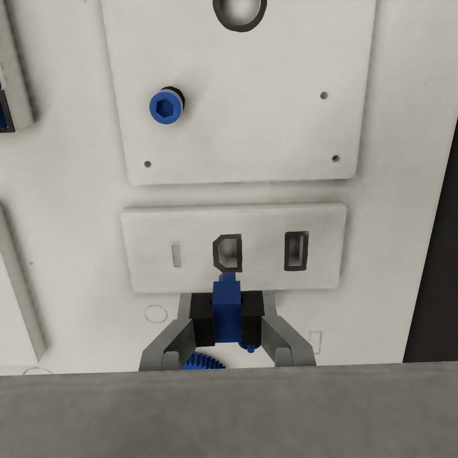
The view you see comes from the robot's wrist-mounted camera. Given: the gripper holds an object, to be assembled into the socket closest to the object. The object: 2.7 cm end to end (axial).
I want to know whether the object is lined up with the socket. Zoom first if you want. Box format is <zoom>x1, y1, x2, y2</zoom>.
<zoom>160, 210, 290, 340</zoom>
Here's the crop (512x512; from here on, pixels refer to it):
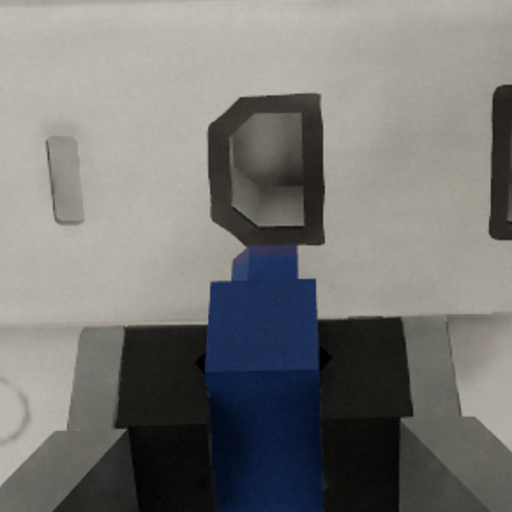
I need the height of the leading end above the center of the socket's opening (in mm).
25.4 mm
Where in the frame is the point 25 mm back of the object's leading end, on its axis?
(265, 438)
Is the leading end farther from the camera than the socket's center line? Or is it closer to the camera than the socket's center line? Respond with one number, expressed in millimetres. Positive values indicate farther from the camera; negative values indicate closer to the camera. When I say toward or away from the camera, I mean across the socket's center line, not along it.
3.5
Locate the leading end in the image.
(266, 302)
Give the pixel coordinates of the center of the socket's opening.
(266, 172)
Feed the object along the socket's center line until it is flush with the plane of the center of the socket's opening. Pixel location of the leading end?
(266, 194)
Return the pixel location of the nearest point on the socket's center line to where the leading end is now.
(266, 278)
